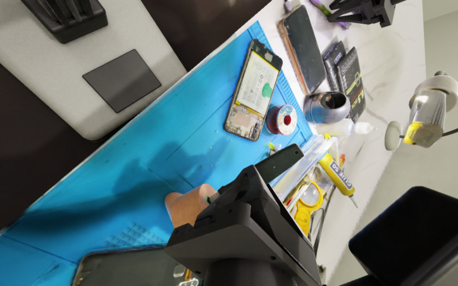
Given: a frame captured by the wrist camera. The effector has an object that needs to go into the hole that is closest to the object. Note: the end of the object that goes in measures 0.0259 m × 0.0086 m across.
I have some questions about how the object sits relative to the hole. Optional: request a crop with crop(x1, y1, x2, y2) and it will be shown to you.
crop(180, 130, 300, 250)
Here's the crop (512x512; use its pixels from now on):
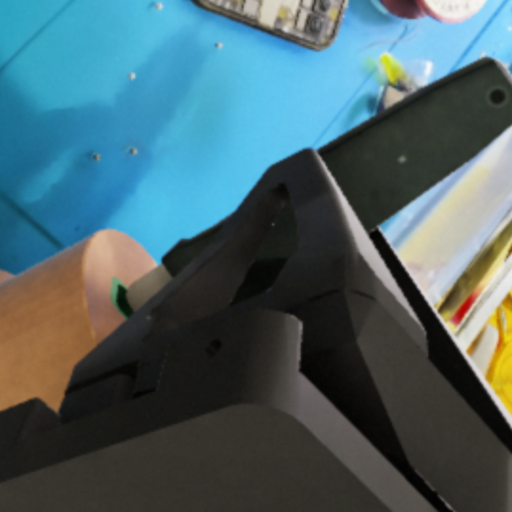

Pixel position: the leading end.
[141, 321]

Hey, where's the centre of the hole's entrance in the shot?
[143, 320]

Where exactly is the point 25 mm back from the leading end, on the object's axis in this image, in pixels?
[211, 276]

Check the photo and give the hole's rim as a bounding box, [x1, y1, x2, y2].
[115, 280, 168, 359]

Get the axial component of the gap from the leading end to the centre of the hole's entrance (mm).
3

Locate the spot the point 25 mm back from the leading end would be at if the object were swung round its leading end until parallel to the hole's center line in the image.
[216, 284]

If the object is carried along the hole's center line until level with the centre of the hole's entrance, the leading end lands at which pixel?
[132, 326]

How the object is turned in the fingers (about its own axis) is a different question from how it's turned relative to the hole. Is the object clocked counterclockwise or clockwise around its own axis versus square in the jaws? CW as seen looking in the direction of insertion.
Clockwise

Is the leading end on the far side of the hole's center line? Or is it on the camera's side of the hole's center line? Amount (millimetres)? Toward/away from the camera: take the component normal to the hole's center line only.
8 mm to the camera's side

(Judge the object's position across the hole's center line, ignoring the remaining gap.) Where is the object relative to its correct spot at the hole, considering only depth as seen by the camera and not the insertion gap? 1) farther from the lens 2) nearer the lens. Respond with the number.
2

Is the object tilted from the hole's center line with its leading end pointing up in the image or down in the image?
Down

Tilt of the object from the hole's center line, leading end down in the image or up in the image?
Down

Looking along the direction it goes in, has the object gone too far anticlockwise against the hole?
No
